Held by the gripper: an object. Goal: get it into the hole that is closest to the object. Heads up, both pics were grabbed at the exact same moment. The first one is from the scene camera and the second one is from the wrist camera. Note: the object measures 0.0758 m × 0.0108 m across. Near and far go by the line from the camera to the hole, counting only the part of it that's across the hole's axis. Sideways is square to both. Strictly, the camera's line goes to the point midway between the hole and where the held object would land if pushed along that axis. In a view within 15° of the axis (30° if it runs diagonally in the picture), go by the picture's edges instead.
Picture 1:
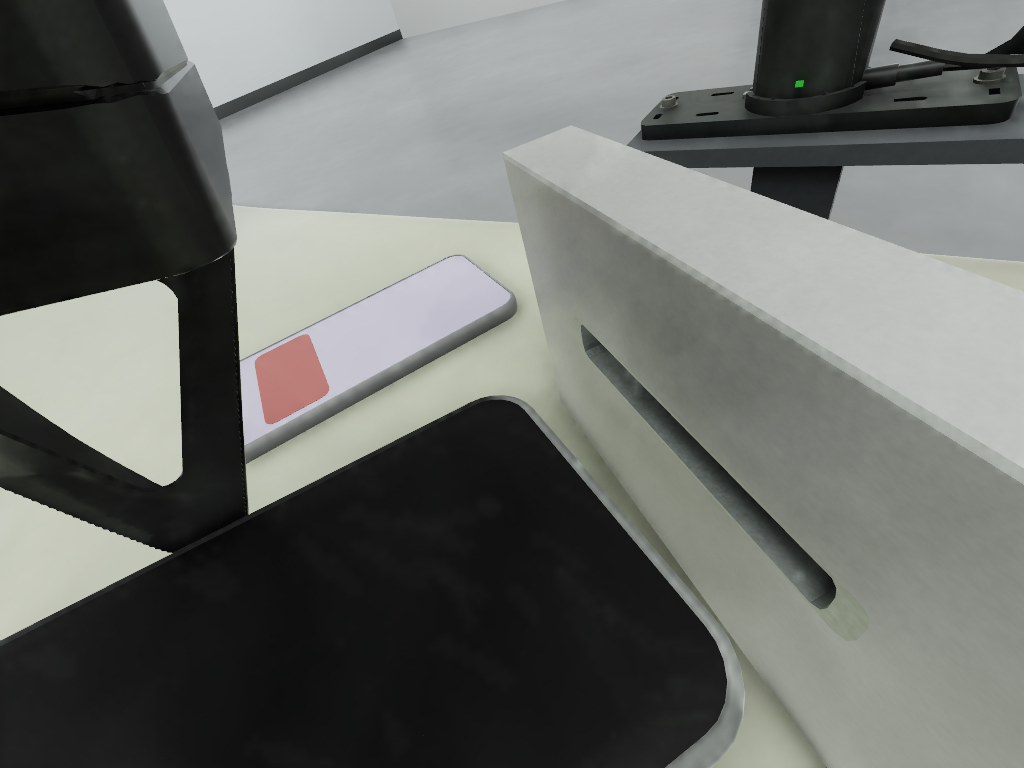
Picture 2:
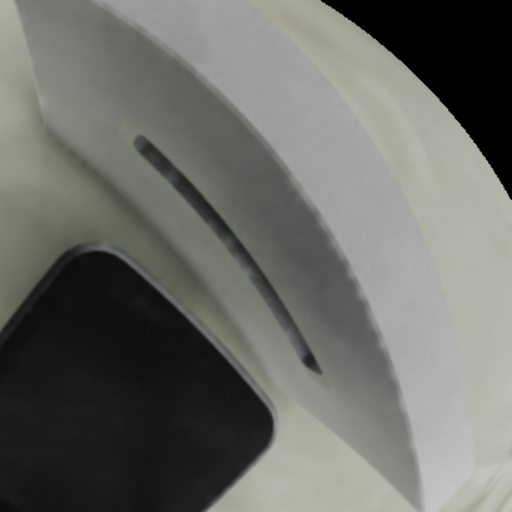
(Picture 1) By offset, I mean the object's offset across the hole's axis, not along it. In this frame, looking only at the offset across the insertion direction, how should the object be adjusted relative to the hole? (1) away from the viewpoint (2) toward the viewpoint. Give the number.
1
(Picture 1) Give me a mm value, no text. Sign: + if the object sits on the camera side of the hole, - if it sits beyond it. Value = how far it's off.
3.9
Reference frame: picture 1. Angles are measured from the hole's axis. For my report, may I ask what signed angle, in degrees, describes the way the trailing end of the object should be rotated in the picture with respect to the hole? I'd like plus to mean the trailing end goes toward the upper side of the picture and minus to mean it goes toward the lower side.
+4°
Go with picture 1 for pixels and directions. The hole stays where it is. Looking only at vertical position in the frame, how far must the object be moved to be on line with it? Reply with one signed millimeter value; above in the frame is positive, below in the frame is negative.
+6.4 mm
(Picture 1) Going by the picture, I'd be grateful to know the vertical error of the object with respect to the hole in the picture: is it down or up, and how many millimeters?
Down, 6.4 mm
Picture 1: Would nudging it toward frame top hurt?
No
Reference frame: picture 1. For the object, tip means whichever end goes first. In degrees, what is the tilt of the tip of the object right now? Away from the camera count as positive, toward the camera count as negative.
+6°
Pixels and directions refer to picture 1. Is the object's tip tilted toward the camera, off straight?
No.
